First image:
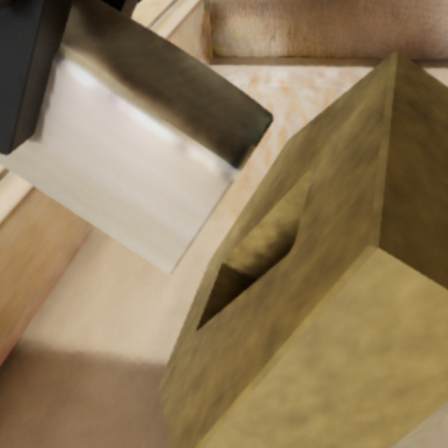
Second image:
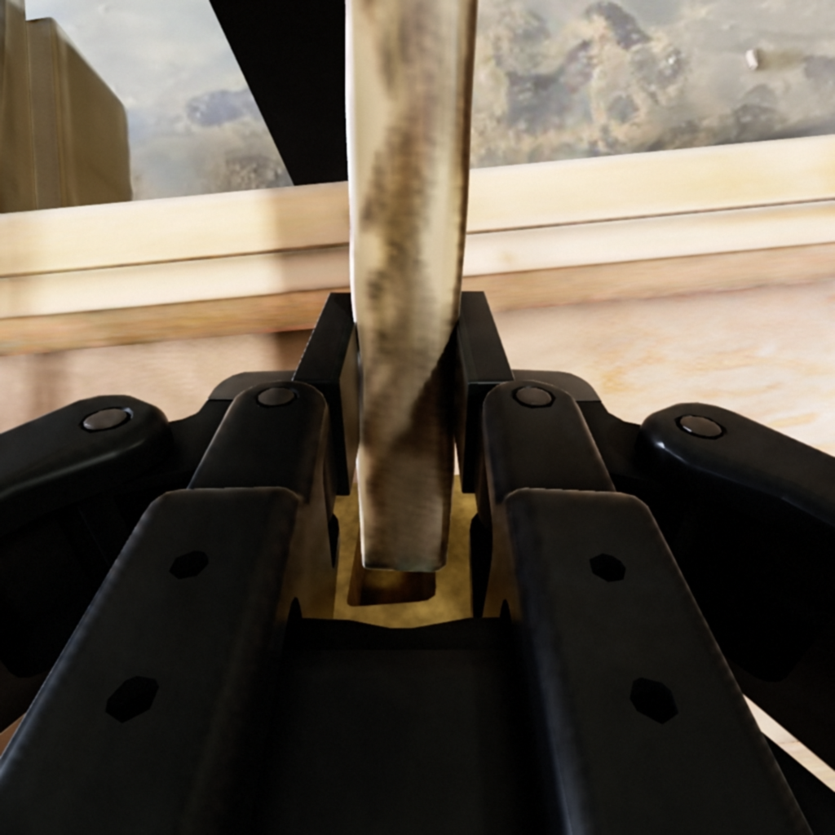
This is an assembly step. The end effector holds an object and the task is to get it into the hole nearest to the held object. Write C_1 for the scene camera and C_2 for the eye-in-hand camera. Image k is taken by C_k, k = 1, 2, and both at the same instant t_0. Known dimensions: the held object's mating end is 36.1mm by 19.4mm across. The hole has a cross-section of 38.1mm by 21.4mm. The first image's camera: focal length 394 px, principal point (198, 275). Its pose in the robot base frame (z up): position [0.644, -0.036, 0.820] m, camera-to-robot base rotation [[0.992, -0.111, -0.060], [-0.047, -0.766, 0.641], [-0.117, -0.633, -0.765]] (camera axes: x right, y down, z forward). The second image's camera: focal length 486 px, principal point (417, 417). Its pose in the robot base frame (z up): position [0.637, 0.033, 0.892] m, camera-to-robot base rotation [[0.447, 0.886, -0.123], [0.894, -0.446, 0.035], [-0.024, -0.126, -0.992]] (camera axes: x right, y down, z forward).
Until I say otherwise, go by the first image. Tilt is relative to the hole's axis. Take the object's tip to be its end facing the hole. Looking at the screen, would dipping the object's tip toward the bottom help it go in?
No
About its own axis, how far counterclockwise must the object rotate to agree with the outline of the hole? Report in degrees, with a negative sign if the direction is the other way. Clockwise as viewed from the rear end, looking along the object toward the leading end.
2.8
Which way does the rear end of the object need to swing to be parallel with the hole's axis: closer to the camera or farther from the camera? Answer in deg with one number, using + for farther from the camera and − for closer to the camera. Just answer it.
-5.6
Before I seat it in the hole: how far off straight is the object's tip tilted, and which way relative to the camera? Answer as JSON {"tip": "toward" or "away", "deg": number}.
{"tip": "toward", "deg": 5.6}
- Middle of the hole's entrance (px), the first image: (248, 257)
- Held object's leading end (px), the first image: (218, 203)
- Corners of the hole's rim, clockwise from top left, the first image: (315, 161), (292, 251), (195, 332), (222, 261)
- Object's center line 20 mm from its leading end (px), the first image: (132, 145)
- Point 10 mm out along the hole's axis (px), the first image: (205, 233)
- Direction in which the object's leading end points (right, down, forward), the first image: [0.84, 0.55, 0.07]
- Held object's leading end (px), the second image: (409, 523)
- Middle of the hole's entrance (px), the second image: (394, 549)
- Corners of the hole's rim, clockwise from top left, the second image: (362, 510), (433, 504), (437, 600), (344, 607)
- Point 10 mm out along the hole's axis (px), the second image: (390, 518)
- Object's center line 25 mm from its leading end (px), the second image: (411, 431)
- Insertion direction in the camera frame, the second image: [0.09, 0.91, 0.41]
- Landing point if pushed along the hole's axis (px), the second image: (414, 557)
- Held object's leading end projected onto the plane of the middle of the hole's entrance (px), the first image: (263, 229)
